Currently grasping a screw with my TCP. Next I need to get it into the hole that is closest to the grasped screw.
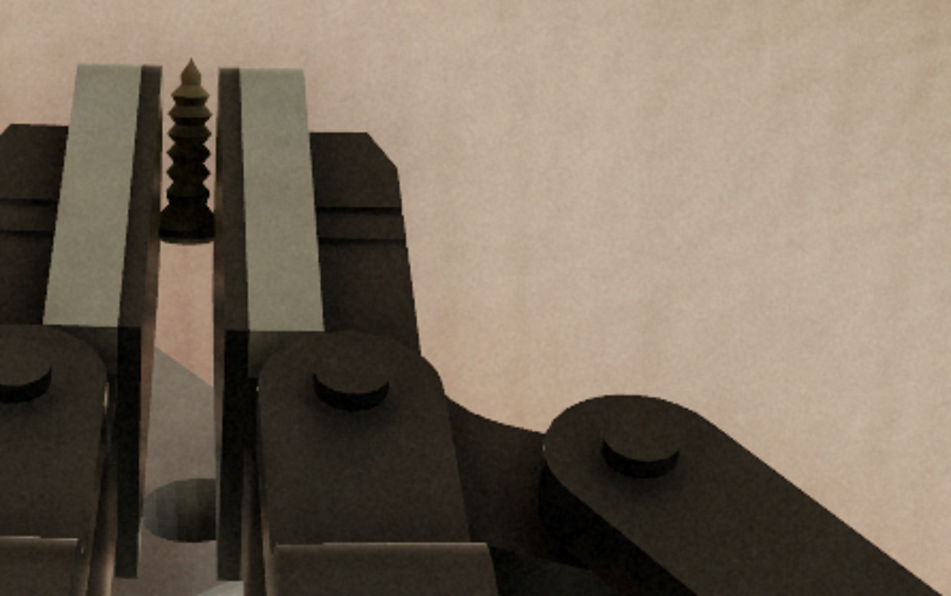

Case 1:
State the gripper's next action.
Tilt the screw's tail end 4 degrees left and 15 degrees toward the camera, pivoting on its leading end. Shift the screw 0.0020 m toward the camera. Then slide it straight in.
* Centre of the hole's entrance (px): (196,509)
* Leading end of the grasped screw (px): (186,240)
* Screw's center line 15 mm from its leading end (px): (191,57)
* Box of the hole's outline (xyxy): [137, 478, 255, 543]
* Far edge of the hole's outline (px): (194,478)
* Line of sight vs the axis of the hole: 57 degrees
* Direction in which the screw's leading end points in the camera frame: [-0.03, 0.99, 0.10]
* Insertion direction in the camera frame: [0.04, 0.93, 0.36]
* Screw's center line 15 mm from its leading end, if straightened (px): (177,71)
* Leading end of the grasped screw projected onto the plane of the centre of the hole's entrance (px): (199,496)
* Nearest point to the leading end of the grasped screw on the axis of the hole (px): (182,252)
